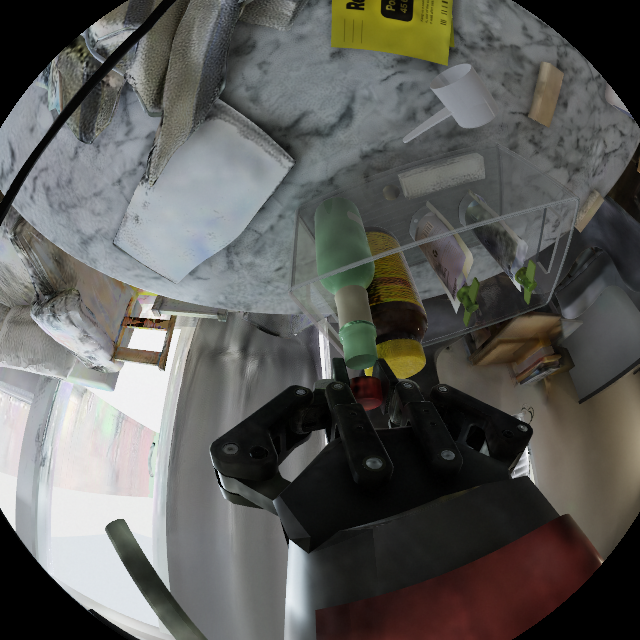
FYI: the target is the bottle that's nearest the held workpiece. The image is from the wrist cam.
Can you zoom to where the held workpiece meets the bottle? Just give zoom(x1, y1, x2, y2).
zoom(320, 320, 420, 420)
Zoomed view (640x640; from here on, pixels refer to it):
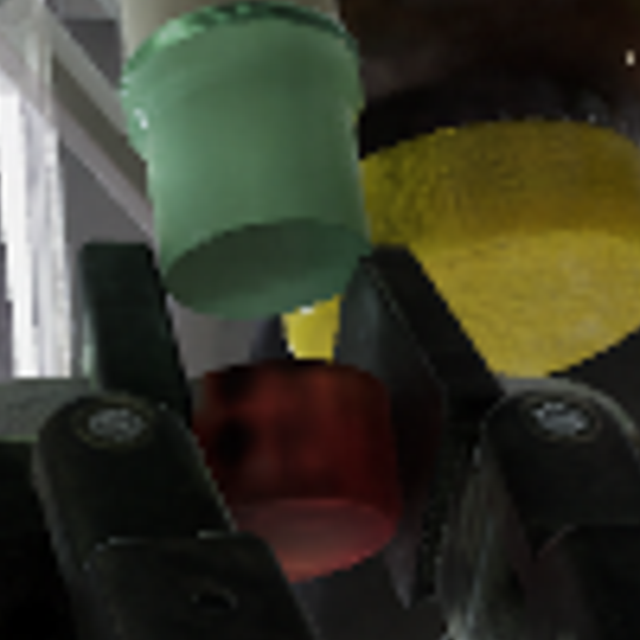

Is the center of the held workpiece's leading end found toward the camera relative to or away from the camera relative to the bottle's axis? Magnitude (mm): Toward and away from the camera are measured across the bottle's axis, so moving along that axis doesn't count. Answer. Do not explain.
toward, 3 mm

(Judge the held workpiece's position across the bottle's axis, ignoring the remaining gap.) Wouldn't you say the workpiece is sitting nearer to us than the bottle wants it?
Yes

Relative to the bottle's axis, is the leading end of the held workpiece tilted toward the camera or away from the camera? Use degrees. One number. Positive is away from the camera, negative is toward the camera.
+4

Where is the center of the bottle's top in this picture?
(269, 272)

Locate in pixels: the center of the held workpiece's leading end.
(264, 415)

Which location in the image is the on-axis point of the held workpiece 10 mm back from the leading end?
(275, 510)

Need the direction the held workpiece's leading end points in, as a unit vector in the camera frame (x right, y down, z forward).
[-0.02, -0.76, 0.65]

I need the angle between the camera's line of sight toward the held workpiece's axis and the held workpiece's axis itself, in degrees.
64 degrees

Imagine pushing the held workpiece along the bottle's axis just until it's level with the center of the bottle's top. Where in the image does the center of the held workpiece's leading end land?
(244, 262)

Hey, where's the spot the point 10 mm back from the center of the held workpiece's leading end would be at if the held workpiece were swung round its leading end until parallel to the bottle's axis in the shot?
(276, 513)
